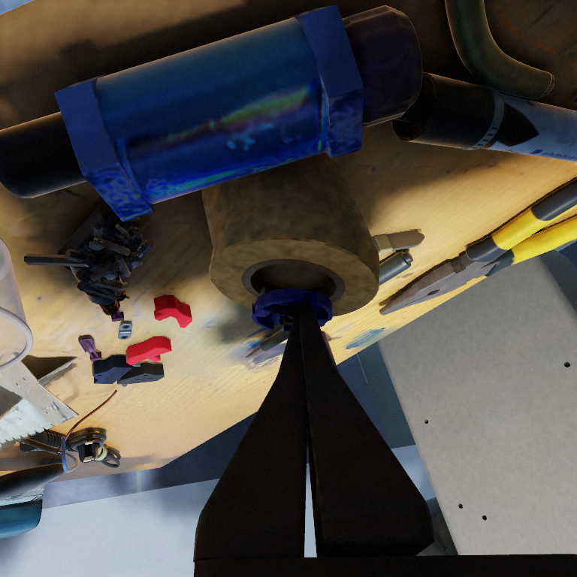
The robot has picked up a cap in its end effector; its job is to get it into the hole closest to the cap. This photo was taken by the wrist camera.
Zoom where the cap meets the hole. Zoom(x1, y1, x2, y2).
zoom(210, 210, 360, 360)
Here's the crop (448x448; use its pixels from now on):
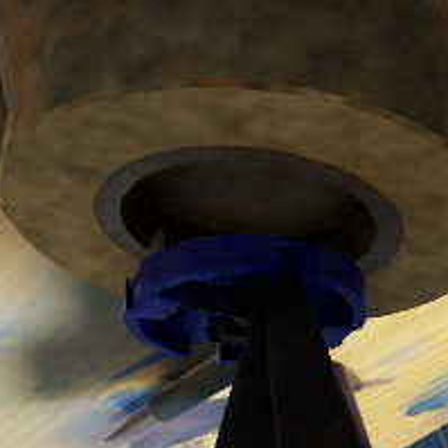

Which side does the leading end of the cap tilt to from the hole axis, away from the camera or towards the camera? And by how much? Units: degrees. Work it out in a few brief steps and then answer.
If it were straight, the cap would be seen about 64° from end-on
It's seen about 63° from end-on
Its rear end leans 64 - 63 = 1° towards the camera, so its leading end points away from the camera
Final answer: 1° away

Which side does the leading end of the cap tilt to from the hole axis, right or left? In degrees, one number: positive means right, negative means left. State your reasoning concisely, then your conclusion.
Leading end at [244, 250]
10 mm back along its center line: [245, 330]
If it were straight, that would be at [235, 330]
The difference has a component of 9.9 px right
At about 9.0 px/mm, that's 9.9 / 9.0 = 1.1 mm
Its rear end leans asin(1.1 / 10) = 6° that way, so its leading end points left
Final answer: -6

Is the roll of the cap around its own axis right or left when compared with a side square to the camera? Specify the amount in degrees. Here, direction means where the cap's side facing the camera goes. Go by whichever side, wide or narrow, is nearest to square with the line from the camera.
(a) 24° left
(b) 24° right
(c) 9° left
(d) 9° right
b

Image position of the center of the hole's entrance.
[247, 225]

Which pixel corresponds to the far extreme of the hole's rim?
[242, 279]

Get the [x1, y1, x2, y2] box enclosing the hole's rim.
[119, 160, 376, 281]

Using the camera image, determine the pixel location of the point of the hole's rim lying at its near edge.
[254, 161]

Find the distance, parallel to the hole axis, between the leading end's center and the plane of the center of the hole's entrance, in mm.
2.9 mm

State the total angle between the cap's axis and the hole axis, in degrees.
6
